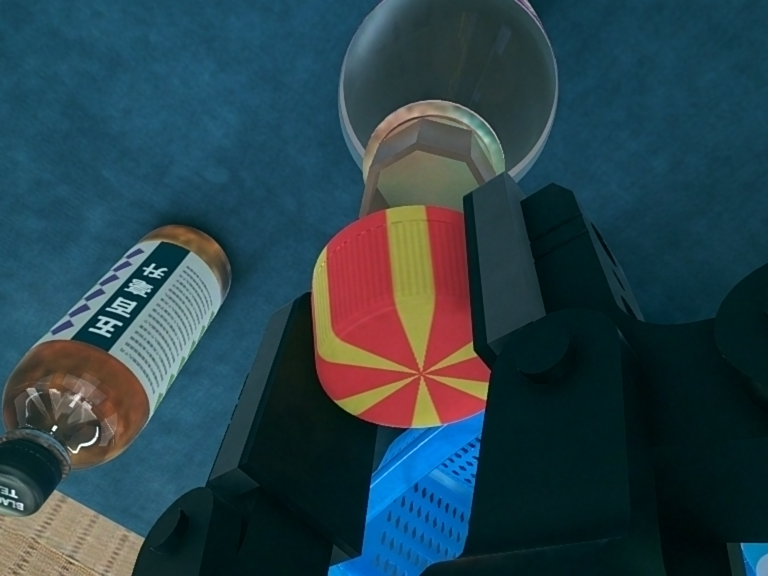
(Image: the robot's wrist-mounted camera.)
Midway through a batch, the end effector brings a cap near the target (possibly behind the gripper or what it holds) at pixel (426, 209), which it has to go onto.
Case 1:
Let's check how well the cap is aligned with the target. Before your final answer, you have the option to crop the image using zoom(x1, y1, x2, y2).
zoom(220, 0, 600, 380)
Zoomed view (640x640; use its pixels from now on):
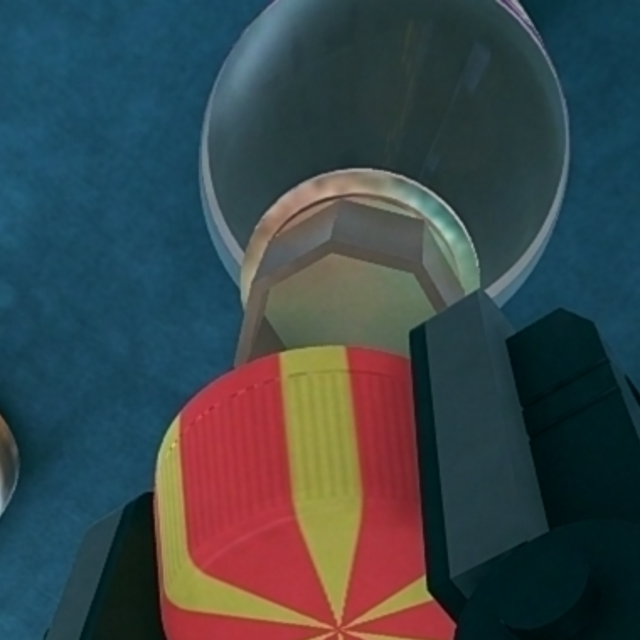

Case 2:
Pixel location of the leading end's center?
(324, 478)

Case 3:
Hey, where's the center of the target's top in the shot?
(347, 353)

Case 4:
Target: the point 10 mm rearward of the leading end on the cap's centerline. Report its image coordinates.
(332, 557)

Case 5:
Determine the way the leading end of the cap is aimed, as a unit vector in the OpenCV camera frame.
[-0.04, -0.70, 0.72]

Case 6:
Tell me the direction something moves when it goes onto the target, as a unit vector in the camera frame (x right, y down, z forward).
[0.13, -0.52, 0.84]

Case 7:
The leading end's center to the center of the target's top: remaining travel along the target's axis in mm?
23.4 mm

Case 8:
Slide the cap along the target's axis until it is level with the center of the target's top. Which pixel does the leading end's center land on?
(343, 371)

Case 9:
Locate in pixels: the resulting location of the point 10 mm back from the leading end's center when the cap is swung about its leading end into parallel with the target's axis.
(313, 538)

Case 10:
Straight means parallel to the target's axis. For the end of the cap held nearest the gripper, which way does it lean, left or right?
right

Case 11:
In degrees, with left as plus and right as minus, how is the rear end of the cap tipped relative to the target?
-11°

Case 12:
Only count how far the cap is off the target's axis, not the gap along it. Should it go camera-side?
Yes.

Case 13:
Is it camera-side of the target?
No.

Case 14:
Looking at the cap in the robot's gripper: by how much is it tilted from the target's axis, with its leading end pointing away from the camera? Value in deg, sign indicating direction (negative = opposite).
-11

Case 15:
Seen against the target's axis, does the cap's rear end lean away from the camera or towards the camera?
away
